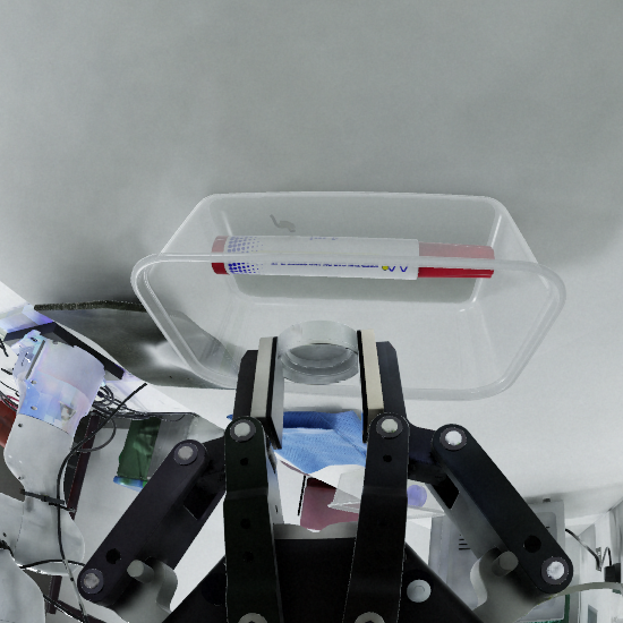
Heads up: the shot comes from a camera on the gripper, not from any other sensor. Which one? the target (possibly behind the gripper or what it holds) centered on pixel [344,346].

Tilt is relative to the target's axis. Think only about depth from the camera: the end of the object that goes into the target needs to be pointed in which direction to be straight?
Toward the camera

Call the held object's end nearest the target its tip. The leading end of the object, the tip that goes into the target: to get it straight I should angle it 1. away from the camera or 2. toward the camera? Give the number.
2

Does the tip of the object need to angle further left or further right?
Further right

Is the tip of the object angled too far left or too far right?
Too far left

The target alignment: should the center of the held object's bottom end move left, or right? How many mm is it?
right, 10.6 mm

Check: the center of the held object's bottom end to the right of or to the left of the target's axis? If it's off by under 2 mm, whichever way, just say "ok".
left

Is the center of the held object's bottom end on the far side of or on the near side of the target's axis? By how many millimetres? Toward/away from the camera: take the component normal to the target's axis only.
near side, 22.2 mm

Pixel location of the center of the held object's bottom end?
[318, 343]

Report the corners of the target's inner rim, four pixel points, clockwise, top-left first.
[119, 262], [576, 274], [497, 400], [203, 384]

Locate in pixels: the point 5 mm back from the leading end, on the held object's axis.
[318, 354]

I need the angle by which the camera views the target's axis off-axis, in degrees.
60.8°

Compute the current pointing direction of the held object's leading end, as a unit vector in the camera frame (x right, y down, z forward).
[0.01, -0.79, 0.61]

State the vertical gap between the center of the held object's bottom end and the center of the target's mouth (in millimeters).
12.0 mm

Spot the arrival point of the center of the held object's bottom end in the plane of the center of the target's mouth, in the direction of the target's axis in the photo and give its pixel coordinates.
[321, 316]

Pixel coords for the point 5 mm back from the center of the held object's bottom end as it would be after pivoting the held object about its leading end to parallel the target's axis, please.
[316, 354]
